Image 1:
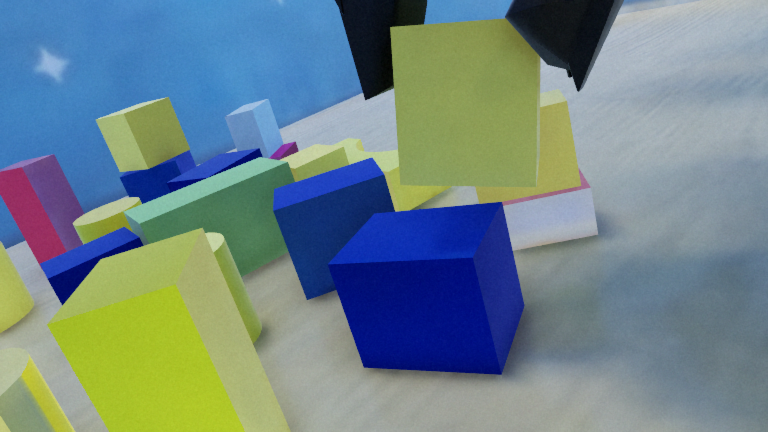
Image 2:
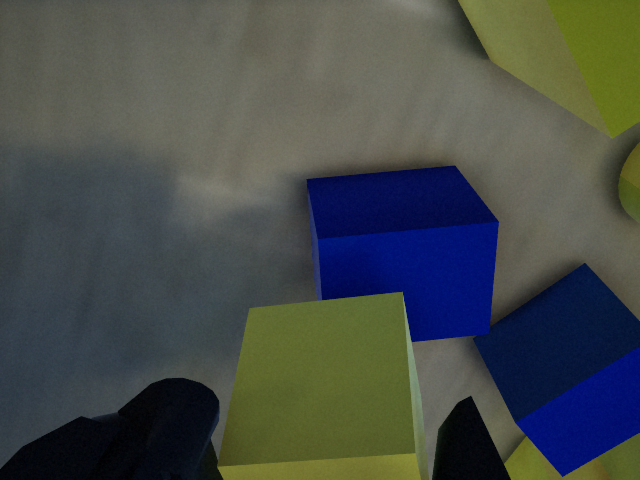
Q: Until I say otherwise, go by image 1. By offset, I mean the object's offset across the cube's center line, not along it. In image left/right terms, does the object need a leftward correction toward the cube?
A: Yes
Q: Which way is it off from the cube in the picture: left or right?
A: Right
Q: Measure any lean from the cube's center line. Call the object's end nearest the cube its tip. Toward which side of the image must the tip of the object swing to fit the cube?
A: Right
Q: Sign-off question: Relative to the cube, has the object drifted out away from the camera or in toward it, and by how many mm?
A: In toward the camera, 1.6 mm
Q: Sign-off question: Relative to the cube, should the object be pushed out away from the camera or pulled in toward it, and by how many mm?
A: Out away from the camera, 1.6 mm
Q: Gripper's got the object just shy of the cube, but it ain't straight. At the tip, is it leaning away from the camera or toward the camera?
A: Toward
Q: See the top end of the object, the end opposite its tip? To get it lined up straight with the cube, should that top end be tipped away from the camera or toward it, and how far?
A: Toward the camera, 4 degrees.
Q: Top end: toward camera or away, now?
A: away
